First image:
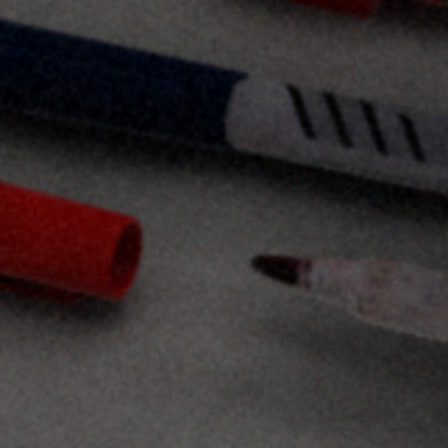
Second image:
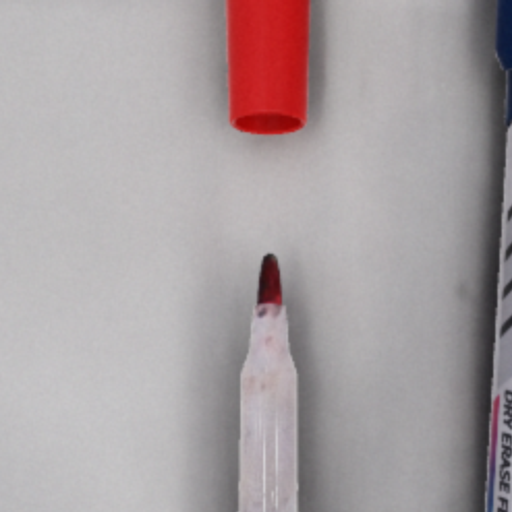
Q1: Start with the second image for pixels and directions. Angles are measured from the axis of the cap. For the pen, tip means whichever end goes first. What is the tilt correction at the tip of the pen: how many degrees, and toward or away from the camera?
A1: 2° toward the camera
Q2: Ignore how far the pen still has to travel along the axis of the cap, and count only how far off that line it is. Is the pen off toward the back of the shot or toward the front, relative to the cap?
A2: Toward the front
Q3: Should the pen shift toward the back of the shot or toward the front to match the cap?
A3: Toward the back
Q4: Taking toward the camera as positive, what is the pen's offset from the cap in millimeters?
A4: 4.3 mm
